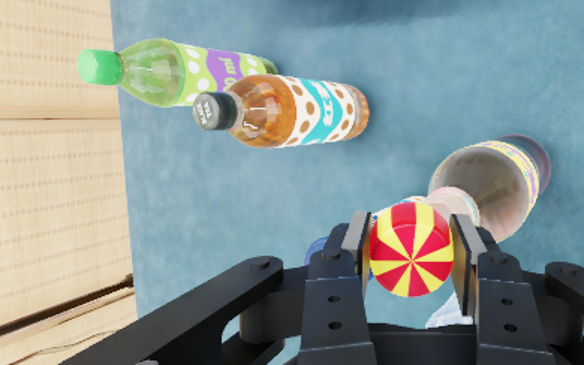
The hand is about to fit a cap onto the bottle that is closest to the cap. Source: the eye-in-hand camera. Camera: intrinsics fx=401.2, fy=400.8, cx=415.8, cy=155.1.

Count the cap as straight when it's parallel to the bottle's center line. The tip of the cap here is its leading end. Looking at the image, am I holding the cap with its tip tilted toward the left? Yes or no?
Yes

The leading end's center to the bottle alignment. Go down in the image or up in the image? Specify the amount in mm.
2 mm down

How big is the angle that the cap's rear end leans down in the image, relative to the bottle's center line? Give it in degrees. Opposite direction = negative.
6

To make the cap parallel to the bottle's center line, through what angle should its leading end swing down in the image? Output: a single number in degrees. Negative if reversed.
6
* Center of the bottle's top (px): (436, 226)
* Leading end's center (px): (410, 239)
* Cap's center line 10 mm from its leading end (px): (411, 251)
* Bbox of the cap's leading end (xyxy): [370, 201, 451, 276]
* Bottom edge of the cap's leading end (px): (410, 276)
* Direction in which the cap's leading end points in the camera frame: [-0.03, -0.21, 0.98]
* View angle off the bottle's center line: 26°
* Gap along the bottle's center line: 29 mm
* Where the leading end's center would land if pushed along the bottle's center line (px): (436, 221)
